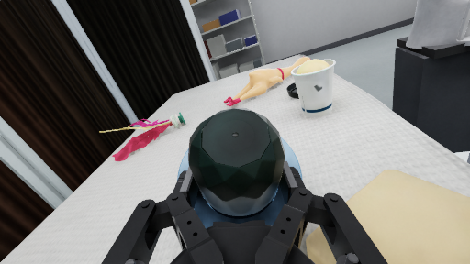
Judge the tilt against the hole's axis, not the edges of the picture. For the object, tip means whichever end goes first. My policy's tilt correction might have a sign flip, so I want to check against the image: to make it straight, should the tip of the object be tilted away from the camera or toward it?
The tip should be tilted away from the camera.
